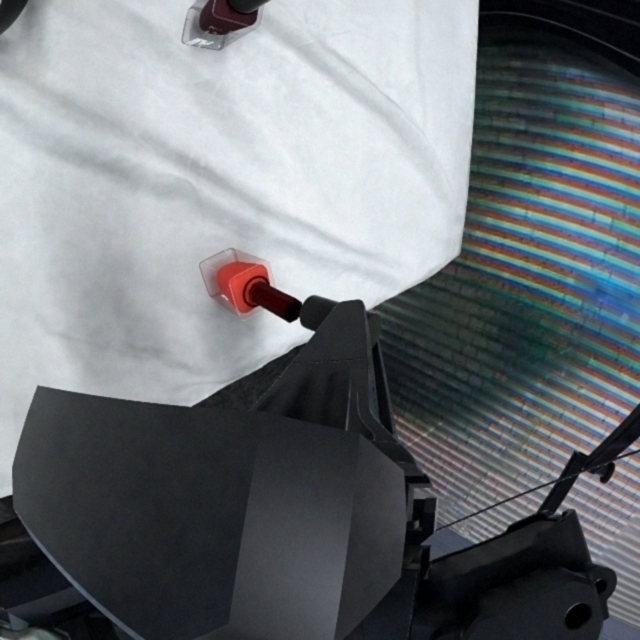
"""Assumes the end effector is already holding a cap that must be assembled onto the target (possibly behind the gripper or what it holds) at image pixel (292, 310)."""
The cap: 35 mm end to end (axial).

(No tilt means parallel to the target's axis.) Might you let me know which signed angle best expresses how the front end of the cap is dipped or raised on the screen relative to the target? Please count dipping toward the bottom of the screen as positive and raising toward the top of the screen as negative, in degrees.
+6°
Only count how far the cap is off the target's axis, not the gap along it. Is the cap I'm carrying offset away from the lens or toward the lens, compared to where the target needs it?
It's offset away from the lens.
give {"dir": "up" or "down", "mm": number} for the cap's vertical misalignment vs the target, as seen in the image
{"dir": "up", "mm": 3.7}
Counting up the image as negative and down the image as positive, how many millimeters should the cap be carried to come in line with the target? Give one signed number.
+3.7 mm
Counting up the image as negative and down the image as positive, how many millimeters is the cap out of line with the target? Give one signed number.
-3.7 mm
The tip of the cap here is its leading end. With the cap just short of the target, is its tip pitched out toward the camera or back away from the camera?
Out toward the camera
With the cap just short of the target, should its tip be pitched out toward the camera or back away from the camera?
Back away from the camera
